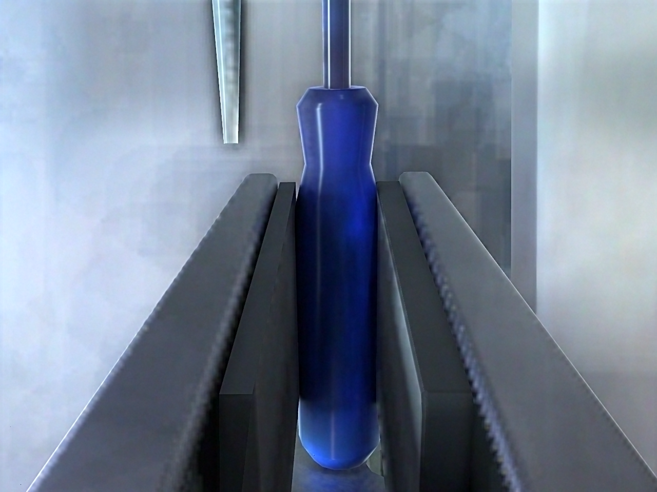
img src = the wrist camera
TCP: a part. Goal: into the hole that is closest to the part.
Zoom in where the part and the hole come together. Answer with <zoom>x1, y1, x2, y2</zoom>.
<zoom>140, 82, 550, 492</zoom>
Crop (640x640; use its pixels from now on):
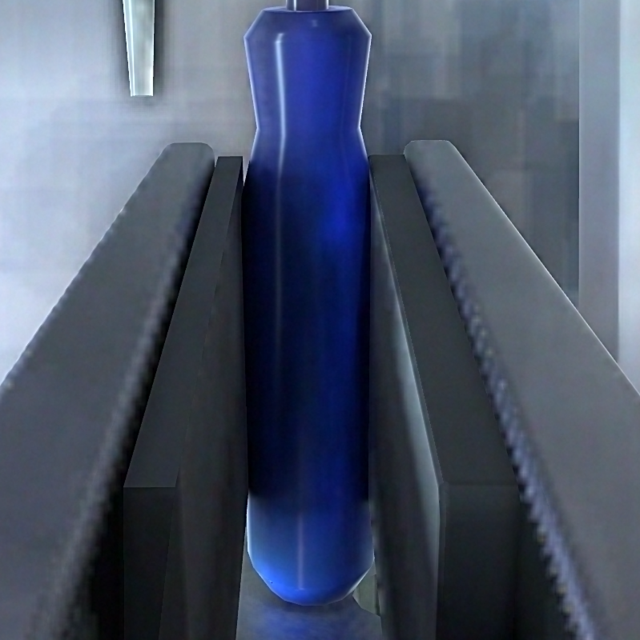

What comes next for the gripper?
Swing the part's tail end 13° to the far side, pivoting on its leading end. Move the part 9.9 mm right. Then slide it straight in.
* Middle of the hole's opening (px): (423, 594)
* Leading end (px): (312, 578)
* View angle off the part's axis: 56°
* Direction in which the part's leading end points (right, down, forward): [0.01, 0.95, 0.31]
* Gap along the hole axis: 1.3 mm
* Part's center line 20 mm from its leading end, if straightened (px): (308, 358)
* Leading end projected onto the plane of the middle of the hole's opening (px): (312, 593)
